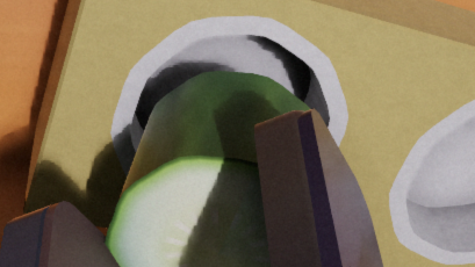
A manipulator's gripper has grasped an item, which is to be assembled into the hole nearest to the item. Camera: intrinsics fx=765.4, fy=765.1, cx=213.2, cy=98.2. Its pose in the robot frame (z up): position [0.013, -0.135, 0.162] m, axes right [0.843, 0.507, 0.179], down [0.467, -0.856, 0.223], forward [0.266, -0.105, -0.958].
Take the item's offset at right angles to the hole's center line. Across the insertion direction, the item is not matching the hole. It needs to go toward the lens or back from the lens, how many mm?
Toward the lens, 2 mm.
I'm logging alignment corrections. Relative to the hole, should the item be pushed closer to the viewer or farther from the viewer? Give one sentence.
It should be pushed closer to the viewer.
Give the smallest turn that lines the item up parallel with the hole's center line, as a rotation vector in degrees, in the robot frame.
[-6, 11, 4]
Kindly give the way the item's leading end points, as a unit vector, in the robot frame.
[0.10, 0.38, -0.92]
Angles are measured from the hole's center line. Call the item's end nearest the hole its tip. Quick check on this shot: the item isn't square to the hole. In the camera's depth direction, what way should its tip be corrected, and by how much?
Toward the camera, 4°
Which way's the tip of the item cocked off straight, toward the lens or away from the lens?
Away
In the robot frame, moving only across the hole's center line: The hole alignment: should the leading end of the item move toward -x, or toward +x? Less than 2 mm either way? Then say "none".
none
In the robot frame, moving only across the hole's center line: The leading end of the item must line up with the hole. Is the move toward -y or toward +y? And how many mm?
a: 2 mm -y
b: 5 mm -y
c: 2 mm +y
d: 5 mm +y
c
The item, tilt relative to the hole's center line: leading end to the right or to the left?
Right
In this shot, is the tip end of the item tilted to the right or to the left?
It's tilted to the right.
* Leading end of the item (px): (234, 158)
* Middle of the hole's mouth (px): (230, 125)
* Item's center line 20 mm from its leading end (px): (220, 239)
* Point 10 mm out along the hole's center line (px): (239, 160)
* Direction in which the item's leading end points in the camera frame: [0.12, -0.49, 0.87]
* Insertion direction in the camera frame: [-0.12, -0.51, 0.85]
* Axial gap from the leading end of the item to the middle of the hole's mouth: 6 mm
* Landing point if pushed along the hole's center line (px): (229, 138)
